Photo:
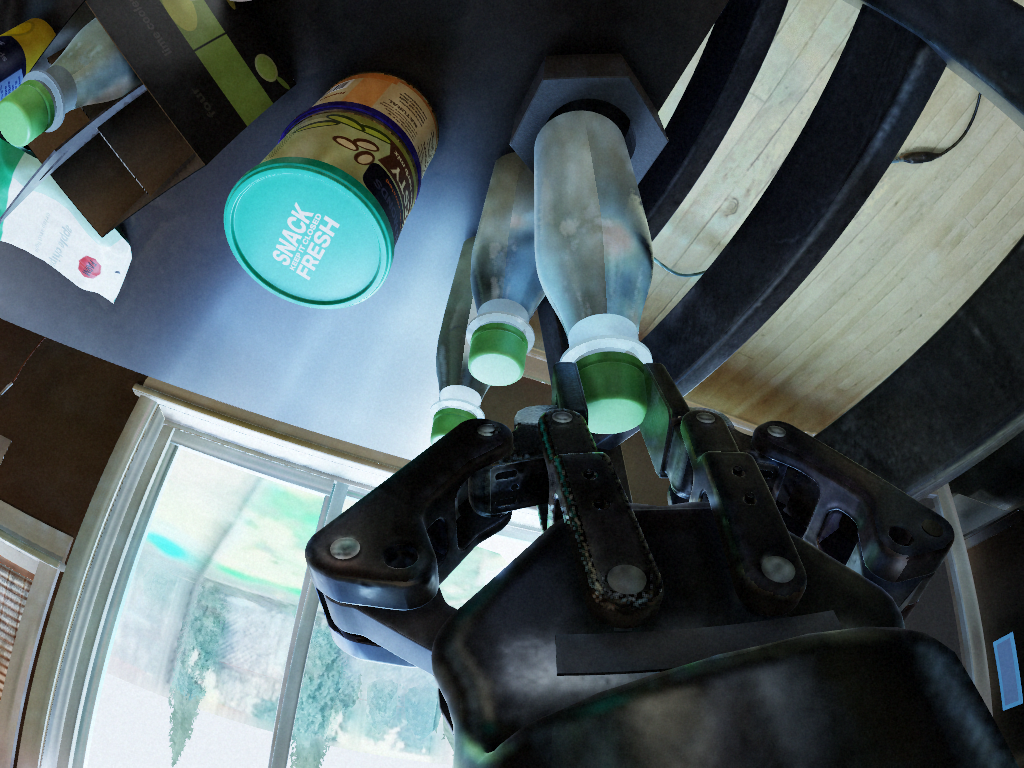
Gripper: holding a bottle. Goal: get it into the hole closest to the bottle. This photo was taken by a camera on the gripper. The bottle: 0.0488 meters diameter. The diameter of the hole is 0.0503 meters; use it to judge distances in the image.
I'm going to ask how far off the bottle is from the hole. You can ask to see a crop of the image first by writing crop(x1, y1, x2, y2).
crop(440, 20, 880, 460)
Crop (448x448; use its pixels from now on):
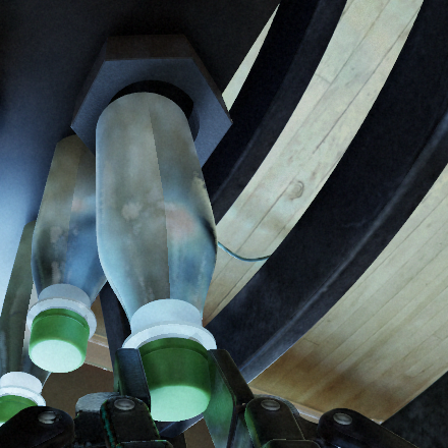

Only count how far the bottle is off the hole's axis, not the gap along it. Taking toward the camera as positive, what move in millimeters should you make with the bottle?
3.6 mm

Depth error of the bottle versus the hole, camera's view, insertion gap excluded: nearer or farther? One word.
farther

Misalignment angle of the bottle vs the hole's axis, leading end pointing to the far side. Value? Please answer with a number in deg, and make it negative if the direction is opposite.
-4

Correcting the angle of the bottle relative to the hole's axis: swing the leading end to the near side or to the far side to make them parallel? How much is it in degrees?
Far side, 4°

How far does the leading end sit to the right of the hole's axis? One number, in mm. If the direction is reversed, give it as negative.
-5.1

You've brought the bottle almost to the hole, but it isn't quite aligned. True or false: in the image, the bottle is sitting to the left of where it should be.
True

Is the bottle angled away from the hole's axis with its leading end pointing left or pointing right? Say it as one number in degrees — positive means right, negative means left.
-3

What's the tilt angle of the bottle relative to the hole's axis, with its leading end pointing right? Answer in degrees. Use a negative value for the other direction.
-3

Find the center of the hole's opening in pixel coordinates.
[151, 123]

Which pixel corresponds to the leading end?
[142, 133]

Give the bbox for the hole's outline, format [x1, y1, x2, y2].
[104, 80, 199, 163]

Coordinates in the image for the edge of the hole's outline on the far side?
[154, 164]

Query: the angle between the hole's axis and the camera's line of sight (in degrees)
25°

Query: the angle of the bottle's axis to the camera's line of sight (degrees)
30°

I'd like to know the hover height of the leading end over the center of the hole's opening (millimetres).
3.9 mm

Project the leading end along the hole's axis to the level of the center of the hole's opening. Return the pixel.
[142, 129]
